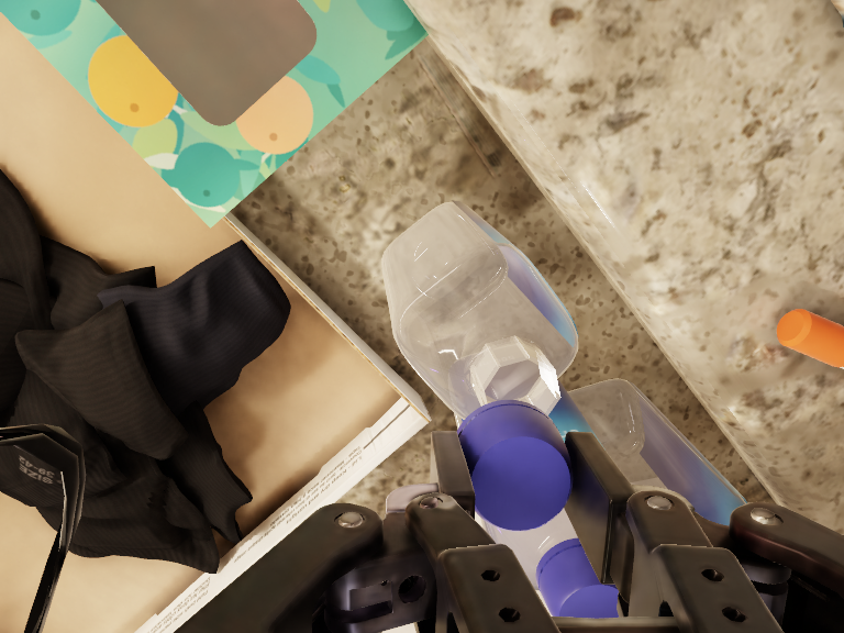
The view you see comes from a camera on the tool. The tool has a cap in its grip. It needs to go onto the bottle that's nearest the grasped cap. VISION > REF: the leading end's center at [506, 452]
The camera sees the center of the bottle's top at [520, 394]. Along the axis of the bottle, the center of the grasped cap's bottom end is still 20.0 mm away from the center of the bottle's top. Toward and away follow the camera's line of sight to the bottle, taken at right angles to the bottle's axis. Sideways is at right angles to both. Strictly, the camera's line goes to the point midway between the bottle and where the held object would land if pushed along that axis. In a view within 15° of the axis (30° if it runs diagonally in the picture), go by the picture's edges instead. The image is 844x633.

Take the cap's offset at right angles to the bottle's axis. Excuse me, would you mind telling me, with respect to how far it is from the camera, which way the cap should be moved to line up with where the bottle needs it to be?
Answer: Nearer the camera
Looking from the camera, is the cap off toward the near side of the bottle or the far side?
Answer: Far side
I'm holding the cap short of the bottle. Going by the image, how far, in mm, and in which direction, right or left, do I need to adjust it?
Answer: 11.7 mm, right
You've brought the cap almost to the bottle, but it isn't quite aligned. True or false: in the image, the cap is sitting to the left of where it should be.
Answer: True
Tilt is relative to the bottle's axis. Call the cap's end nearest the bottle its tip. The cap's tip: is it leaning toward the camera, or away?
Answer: away
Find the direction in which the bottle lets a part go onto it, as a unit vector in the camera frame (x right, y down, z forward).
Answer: [-0.10, -0.32, 0.94]
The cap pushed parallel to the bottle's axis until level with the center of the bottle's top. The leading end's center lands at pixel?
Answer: [491, 418]
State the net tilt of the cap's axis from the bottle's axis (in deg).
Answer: 10°
